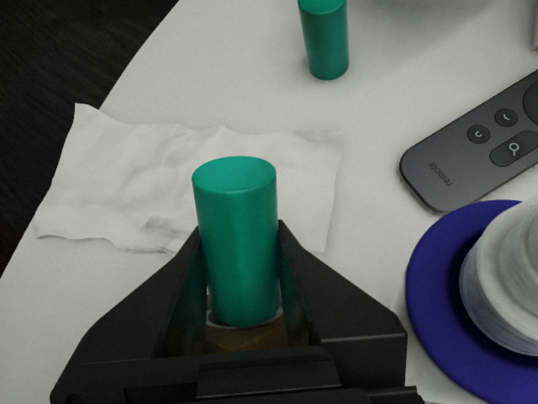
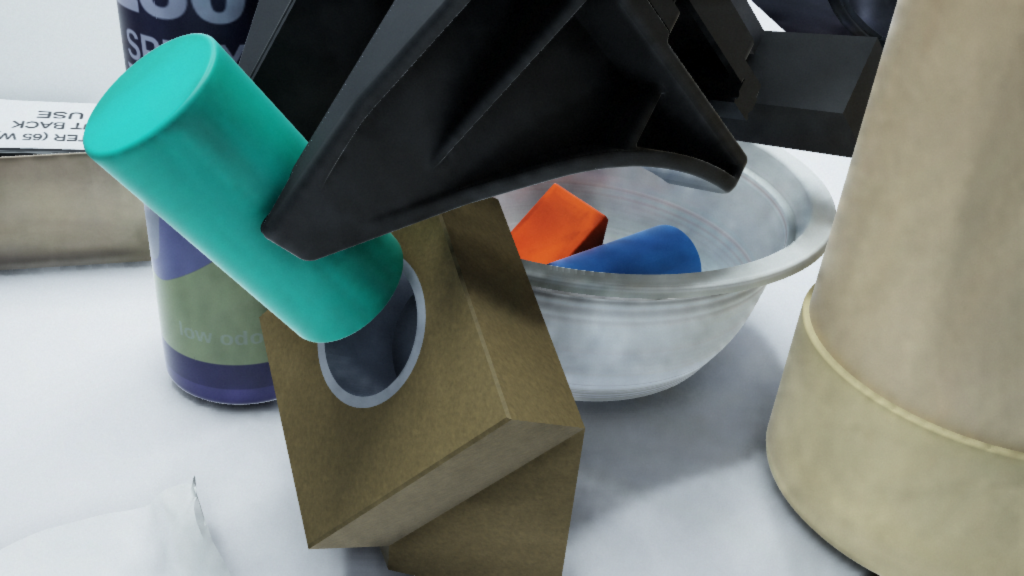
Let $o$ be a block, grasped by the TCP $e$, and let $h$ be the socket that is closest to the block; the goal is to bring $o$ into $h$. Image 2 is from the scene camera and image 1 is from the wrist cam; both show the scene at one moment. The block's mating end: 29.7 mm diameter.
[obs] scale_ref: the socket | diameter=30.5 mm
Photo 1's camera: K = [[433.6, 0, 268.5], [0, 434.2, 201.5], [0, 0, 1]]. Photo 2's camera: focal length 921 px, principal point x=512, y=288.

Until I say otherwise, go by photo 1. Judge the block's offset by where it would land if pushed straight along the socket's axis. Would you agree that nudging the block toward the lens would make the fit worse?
Yes
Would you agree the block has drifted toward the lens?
Yes
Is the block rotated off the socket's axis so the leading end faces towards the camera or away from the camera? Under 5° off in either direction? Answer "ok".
Away
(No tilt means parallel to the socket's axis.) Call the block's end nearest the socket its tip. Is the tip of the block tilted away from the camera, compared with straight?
Yes
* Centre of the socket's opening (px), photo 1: x=242, y=313
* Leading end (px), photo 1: x=245, y=301
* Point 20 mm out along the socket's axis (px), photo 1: x=238, y=268
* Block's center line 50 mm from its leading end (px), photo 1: x=235, y=196
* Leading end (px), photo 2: x=347, y=286
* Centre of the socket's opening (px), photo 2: x=368, y=328
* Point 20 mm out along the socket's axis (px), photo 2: x=296, y=313
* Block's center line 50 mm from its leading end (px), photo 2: x=187, y=130
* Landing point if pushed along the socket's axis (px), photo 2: x=373, y=292
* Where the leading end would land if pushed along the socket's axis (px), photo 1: x=247, y=319
